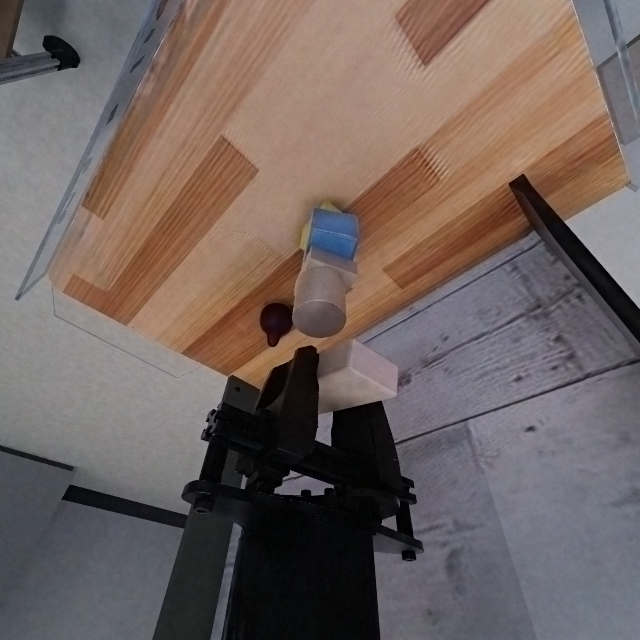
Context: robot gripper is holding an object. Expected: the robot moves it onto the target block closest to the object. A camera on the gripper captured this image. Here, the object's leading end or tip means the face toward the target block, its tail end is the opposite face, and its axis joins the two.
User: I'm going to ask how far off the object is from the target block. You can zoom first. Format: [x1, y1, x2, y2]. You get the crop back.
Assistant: [230, 240, 450, 460]
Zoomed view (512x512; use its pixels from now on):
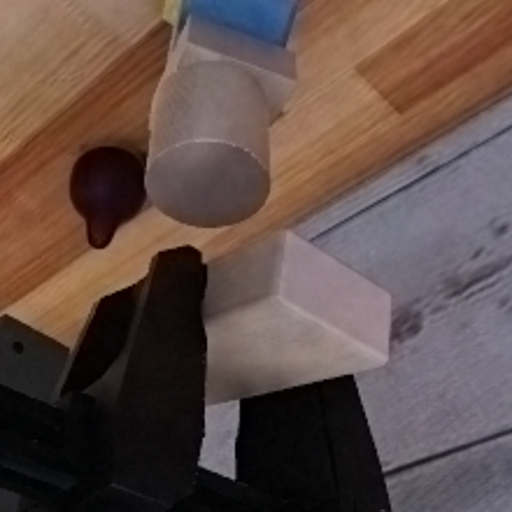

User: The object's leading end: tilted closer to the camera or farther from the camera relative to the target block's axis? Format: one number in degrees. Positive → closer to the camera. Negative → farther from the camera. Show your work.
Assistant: Leading end at [234, 298]
10 mm back along its center line: [226, 342]
If it were straight, that would be at [233, 339]
The difference has a component of 5.2 px farther from the camera
At about 2.82 px/mm, that's 5.2 / 2.82 = 1.8 mm
Its tail end leans asin(1.8 / 10) = 10° that way, so its leading end points closer to the camera
Final answer: +10

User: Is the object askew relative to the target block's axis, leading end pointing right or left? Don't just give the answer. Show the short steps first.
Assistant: Leading end at [234, 298]
10 mm back along its center line: [226, 342]
If it were straight, that would be at [233, 339]
The difference has a component of 6.8 px left
At about 4.96 px/mm, that's 6.8 / 4.96 = 1.4 mm
Its tail end leans asin(1.4 / 10) = 8° that way, so its leading end points right
Final answer: Right

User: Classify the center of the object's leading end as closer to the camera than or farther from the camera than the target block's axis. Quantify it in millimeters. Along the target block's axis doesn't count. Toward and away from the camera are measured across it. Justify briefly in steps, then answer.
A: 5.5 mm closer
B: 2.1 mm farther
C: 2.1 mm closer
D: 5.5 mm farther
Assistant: Leading end at [234, 298], target block at [207, 187]
Gap along the axis ≈ 27.5 mm
Pushed straight on, it lands at [235, 205]
Its miss has a component of 16.6 px farther from the camera
Scale that way ≈ 3.01 px/mm
Offset = 16.6 / 3.01 = 5.5 mm
Final answer: D
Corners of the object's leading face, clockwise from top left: [101, 305], [286, 221], [395, 290], [197, 353]
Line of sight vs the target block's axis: 45 deg
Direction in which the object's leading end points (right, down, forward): [0.18, -0.81, 0.56]
